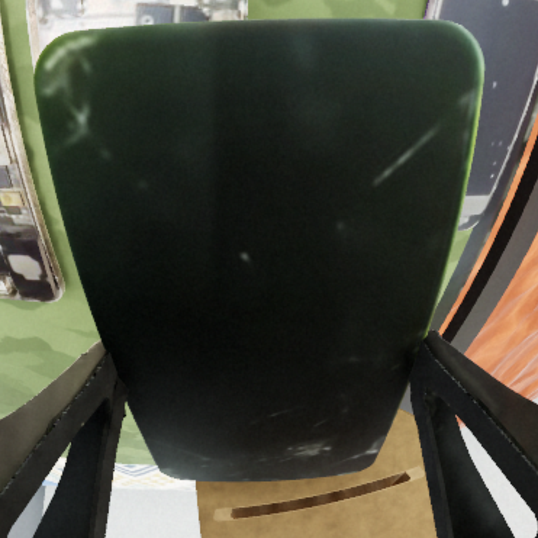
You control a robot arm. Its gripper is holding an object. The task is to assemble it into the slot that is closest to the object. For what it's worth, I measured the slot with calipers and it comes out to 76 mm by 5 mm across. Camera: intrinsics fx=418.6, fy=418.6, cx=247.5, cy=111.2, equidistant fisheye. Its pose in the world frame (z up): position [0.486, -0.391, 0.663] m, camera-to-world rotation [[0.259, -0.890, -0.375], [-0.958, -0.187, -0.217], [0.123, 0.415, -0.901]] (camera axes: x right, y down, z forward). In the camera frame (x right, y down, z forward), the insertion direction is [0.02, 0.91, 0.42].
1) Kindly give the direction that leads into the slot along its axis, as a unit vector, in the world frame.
[-0.96, -0.28, 0.00]
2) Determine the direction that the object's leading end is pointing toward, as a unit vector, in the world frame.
[-0.95, -0.28, 0.11]
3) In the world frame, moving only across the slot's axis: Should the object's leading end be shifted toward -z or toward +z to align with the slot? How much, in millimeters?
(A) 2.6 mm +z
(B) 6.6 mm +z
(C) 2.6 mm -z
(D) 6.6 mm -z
B
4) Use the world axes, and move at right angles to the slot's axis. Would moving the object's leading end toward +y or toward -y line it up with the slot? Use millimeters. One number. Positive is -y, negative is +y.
21.7
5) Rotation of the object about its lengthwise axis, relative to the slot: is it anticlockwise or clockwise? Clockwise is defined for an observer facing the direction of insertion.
Clockwise
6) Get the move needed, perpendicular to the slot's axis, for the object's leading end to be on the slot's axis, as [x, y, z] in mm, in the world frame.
[6.4, -21.7, 6.6]
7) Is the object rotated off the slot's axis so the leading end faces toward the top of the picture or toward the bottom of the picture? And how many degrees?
Down, 7 deg
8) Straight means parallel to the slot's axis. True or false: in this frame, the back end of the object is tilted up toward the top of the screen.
True
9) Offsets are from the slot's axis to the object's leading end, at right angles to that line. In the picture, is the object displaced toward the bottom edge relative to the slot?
No
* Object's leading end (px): (267, 478)
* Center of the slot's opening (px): (323, 499)
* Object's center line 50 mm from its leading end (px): (267, 416)
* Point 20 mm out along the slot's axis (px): (330, 489)
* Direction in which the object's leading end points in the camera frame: [0.03, 0.95, 0.31]
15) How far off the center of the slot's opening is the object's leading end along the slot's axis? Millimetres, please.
Can't tell exactly from nearly end-on: roughly 27 to 47 mm. A side view would settle it.
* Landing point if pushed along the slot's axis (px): (266, 495)
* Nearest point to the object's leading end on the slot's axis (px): (333, 483)
